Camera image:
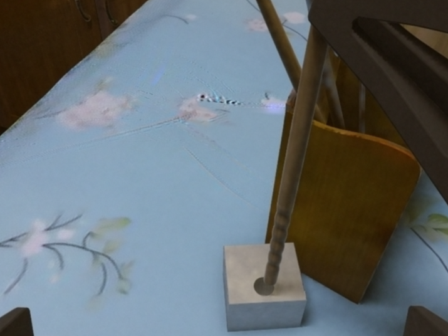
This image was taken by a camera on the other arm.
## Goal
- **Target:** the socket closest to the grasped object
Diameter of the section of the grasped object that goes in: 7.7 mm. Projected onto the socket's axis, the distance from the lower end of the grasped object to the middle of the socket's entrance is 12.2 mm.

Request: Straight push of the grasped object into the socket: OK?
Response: No. Shift the grasped object 3.0 mm left and 2.5 mm to the far side. Then slide it straight in.
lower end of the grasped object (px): (270, 280)
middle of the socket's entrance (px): (263, 286)
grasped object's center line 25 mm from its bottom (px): (274, 256)
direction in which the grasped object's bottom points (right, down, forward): [-0.02, 0.74, 0.67]
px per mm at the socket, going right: 1.7
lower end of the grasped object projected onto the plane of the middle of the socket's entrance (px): (268, 291)
